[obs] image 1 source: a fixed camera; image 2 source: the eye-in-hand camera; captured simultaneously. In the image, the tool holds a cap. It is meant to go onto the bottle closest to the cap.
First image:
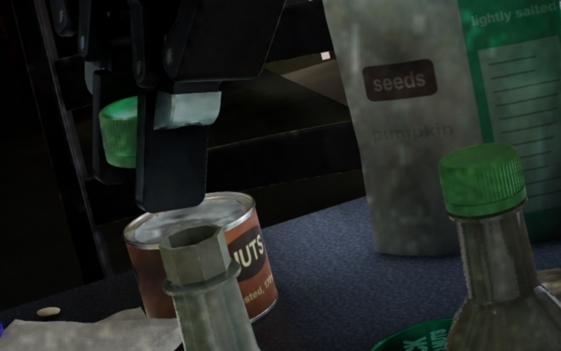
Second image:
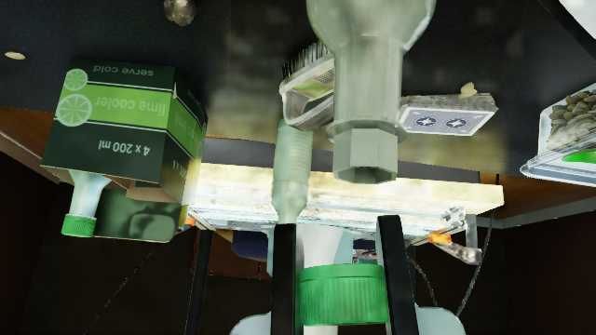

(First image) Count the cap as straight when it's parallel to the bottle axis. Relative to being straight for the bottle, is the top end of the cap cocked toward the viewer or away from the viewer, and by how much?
Toward the viewer, 5°
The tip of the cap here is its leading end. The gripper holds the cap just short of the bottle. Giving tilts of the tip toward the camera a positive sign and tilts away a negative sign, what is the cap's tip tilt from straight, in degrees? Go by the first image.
-5°
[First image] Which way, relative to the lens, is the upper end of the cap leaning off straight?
Toward the lens
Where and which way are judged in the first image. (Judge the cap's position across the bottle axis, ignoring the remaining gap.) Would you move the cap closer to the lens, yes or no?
Yes
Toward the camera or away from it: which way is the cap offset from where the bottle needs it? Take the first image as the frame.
Away
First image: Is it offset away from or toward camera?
Away
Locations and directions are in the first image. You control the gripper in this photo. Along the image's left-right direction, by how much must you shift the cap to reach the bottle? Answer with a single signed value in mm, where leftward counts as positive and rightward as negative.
-6 mm
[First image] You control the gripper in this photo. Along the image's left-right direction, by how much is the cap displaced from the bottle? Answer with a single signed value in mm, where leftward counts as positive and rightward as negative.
+6 mm
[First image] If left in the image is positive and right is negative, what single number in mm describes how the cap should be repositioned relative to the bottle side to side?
-6 mm
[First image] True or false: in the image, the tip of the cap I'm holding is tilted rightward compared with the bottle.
False
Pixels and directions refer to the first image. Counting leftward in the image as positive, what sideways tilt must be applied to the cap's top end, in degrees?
6°
